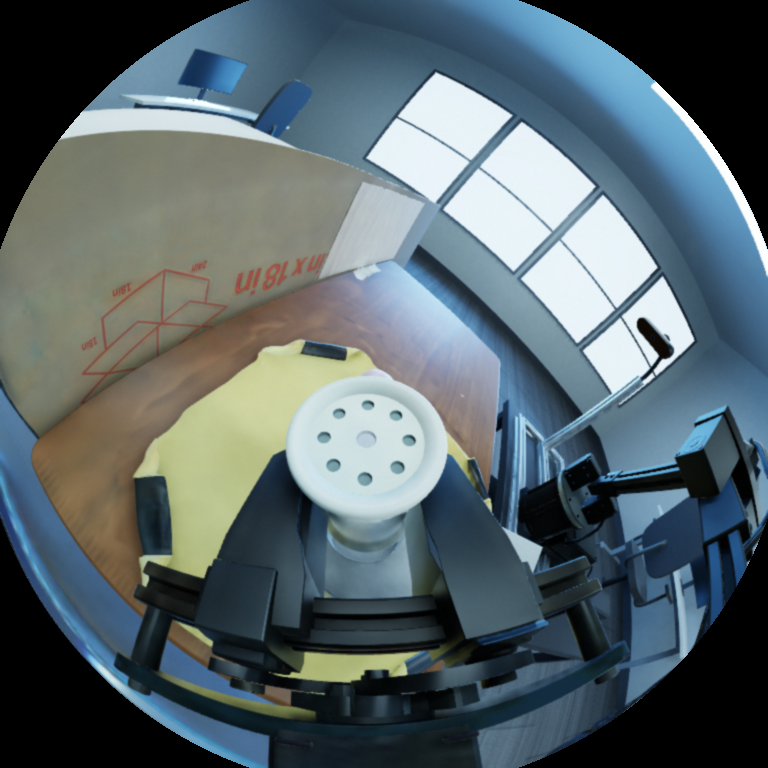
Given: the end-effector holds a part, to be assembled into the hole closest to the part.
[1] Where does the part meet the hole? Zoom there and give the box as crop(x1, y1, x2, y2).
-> crop(250, 410, 460, 620)
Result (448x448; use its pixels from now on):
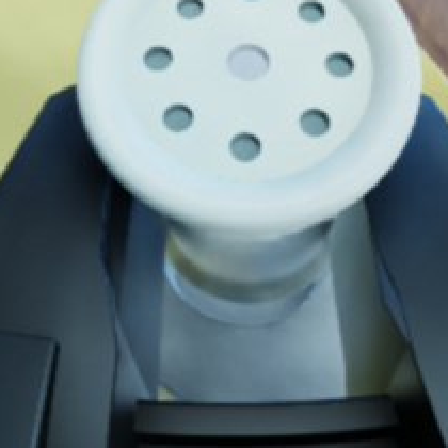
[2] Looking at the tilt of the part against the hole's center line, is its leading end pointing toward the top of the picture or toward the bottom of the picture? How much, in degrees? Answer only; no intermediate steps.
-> down, 2.1°
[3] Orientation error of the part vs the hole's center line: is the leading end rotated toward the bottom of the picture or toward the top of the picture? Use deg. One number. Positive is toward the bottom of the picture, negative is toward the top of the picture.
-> 2.1
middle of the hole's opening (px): [246, 240]
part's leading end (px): [250, 212]
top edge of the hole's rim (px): [248, 159]
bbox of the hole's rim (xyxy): [159, 160, 333, 324]
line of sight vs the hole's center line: 10.8°
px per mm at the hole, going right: 5.2
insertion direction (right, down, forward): [-0.07, 0.63, 0.77]
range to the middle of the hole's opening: 11.9 cm
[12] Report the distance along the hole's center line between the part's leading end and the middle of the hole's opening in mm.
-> Unclear when looking along the axis: about 17 to 30 mm. A side view would help.
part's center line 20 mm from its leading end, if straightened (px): [252, 176]
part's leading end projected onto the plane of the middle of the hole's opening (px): [248, 239]
